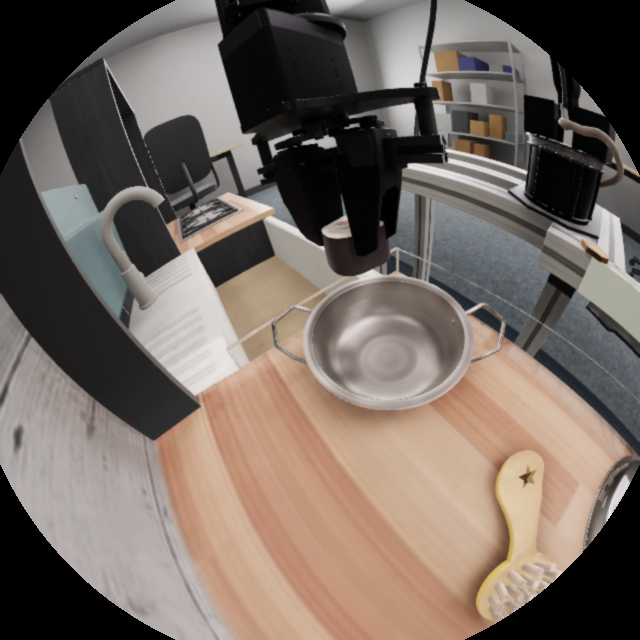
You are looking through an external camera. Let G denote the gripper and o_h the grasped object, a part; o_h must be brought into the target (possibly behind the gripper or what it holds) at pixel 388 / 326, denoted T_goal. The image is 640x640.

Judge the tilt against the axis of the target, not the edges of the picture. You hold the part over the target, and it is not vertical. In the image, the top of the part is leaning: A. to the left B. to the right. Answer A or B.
A
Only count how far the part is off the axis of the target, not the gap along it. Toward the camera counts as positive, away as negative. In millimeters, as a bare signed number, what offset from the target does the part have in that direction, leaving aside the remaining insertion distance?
-21.2
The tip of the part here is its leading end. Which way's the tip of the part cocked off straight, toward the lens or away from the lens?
Toward
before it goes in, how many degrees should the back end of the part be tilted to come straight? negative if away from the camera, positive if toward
+7°
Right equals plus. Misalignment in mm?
-13.3 mm
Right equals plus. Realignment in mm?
13.3 mm
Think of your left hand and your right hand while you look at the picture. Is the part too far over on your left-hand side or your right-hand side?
It's too far over on the left-hand side.
